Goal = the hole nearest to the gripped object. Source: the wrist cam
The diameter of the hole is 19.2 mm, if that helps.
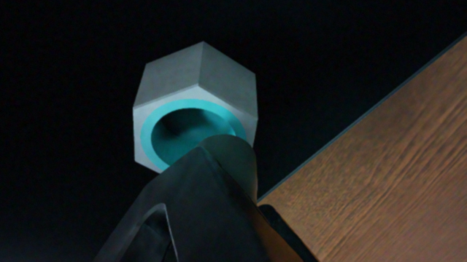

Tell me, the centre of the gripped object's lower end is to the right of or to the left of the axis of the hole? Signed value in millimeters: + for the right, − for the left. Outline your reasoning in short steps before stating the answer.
Leading end at x=223, y=158, hole at x=193, y=142
Gap along the axis ≈ 4.9 mm
Pushed straight in, it lands at x=224, y=143
Its miss has a component of 30.5 px to the right
Scale that way ≈ 4.44 px/mm
Offset = 30.5 / 4.44 = 6.9 mm
=> 6.9
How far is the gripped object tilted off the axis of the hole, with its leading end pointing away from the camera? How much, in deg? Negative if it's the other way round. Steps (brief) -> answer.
Leading end at x=223, y=158
10 mm back along its center line: x=222, y=189
If it were straight, that would be at x=222, y=192
The difference has a component of 2.9 px nearer to the camera
At about 3.44 px/mm, that's 2.9 / 3.44 = 0.8 mm
Its rear end leans asin(0.8 / 10) = 5° that way, so its leading end points further from the camera
=> 5
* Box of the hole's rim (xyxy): [150, 107, 236, 172]
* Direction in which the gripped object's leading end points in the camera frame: [0.01, -0.57, 0.82]
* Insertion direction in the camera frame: [0.01, -0.64, 0.77]
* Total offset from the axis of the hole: 6.9 mm
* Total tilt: 5°
